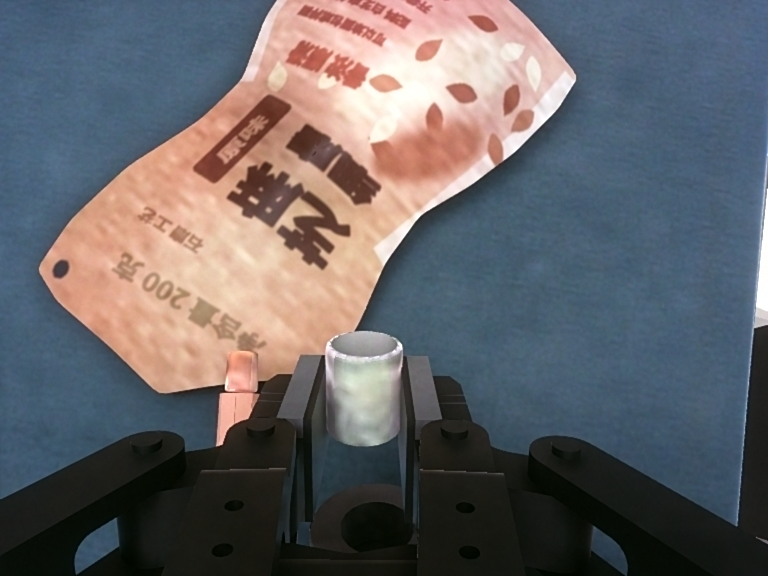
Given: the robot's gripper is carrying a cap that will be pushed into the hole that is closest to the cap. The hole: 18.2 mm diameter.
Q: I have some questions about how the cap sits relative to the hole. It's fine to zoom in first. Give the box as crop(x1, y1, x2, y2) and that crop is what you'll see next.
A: crop(230, 216, 590, 576)
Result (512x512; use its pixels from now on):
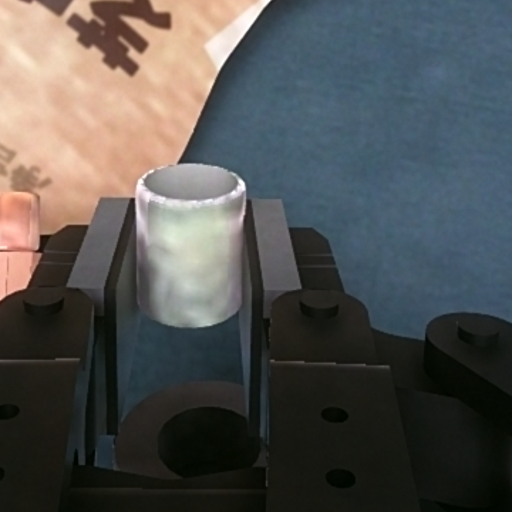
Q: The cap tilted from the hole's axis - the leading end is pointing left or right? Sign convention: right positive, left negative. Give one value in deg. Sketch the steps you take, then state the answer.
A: Leading end at (189, 302)
20 mm back along its center line: (191, 190)
If it were straight, that would be at (189, 195)
The difference has a component of 1.0 px right
At about 6.33 px/mm, that's 1.0 / 6.33 = 0.2 mm
Its rear end leans asin(0.2 / 20) = 1° that way, so its leading end points left
Final answer: -1
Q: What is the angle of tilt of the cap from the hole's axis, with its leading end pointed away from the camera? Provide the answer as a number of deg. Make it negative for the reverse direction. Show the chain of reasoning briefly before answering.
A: If it were straight, the cap would be seen about 55° from end-on
It's seen about 61° from end-on
Its rear end leans 61 - 55 = 6° farther from the camera, so its leading end points closer to the camera
Final answer: -6
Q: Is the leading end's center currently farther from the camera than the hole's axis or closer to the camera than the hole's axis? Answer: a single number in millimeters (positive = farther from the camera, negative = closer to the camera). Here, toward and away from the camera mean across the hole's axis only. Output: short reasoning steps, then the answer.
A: Leading end at (189, 302), hole at (208, 442)
Gap along the axis ≈ 27.6 mm
Pushed straight in, it lands at (189, 433)
Its miss has a component of 9.0 px farther from the camera
Scale that way ≈ 4.09 px/mm
Offset = 9.0 / 4.09 = 2.2 mm
Final answer: 2.2
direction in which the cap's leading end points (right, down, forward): [-0.02, 0.95, 0.30]
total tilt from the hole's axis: 6°
